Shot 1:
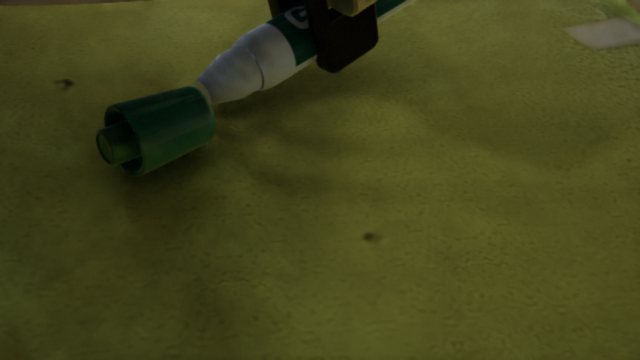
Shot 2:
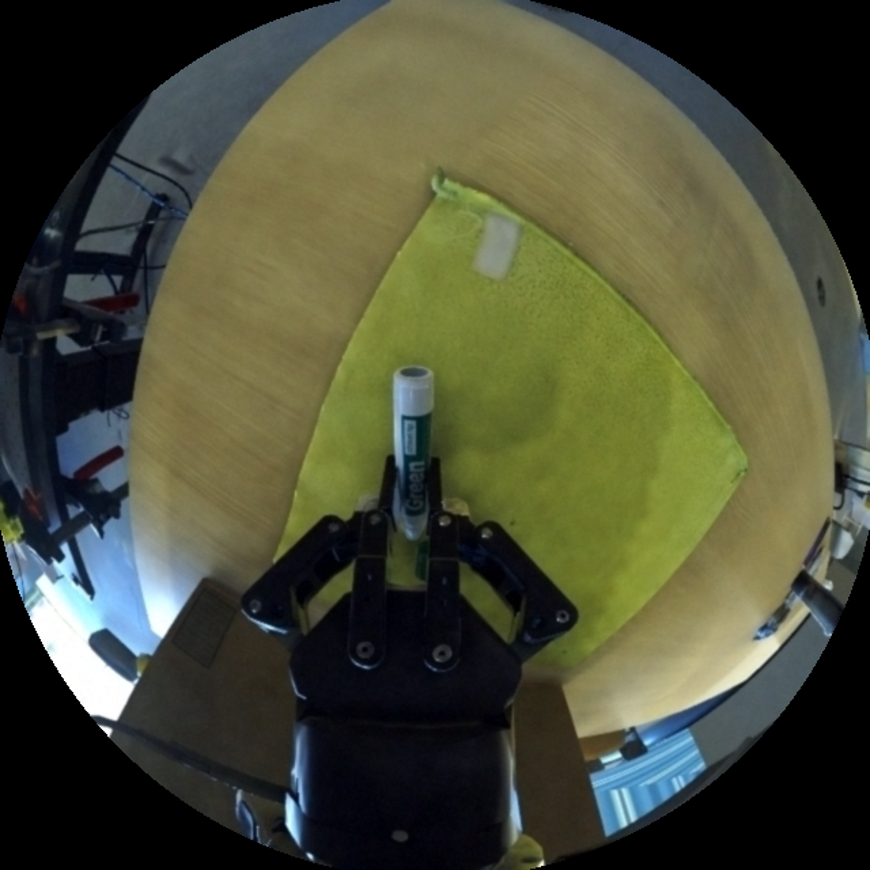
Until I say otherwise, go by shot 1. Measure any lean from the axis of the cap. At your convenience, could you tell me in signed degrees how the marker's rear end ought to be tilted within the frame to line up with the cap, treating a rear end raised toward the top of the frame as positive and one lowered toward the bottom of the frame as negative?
-10°
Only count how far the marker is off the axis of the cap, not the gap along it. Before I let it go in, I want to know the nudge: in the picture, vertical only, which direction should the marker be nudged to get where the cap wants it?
Down
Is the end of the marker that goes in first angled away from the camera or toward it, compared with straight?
away
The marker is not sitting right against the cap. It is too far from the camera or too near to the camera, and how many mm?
Too far from the camera, by 9 mm.
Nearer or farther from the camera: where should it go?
nearer
